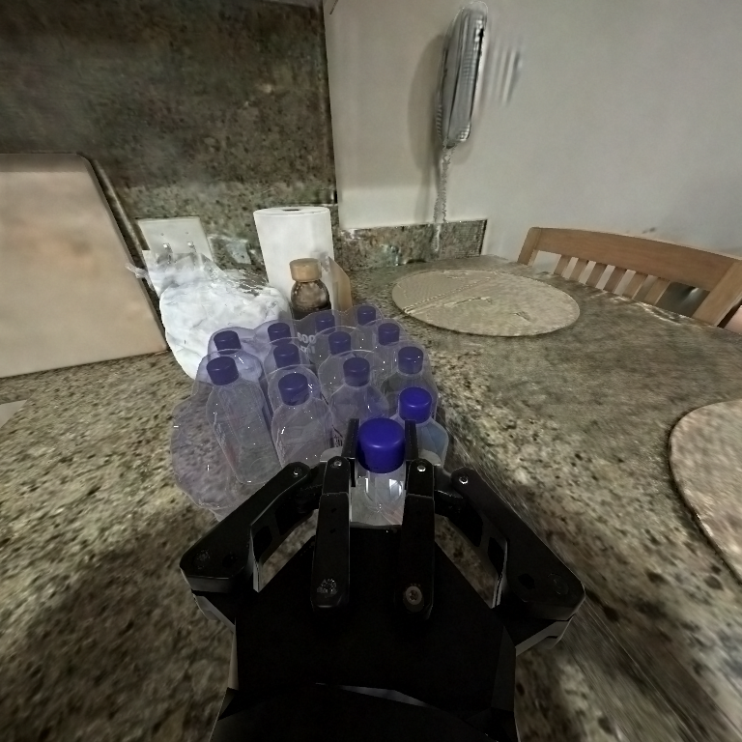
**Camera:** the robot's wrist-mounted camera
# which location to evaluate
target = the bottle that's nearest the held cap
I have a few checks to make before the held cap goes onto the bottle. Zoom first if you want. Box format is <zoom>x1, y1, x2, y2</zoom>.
<zoom>330, 410, 430, 510</zoom>
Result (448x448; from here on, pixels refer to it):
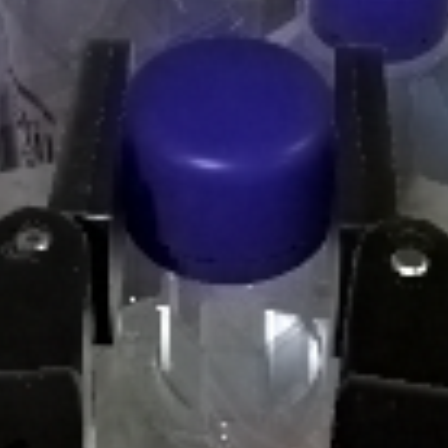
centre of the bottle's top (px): x=238, y=284
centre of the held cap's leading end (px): x=227, y=206
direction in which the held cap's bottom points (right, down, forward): [0.00, 0.89, 0.45]
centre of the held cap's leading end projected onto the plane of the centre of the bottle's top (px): x=226, y=283

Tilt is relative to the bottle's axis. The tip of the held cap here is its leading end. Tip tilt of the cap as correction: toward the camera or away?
As correction, the tip should be tilted 9° away from the camera.

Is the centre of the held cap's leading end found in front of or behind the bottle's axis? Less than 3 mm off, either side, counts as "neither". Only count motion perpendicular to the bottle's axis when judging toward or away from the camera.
neither

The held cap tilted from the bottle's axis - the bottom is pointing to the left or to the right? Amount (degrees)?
0°

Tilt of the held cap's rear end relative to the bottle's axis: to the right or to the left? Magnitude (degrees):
0°
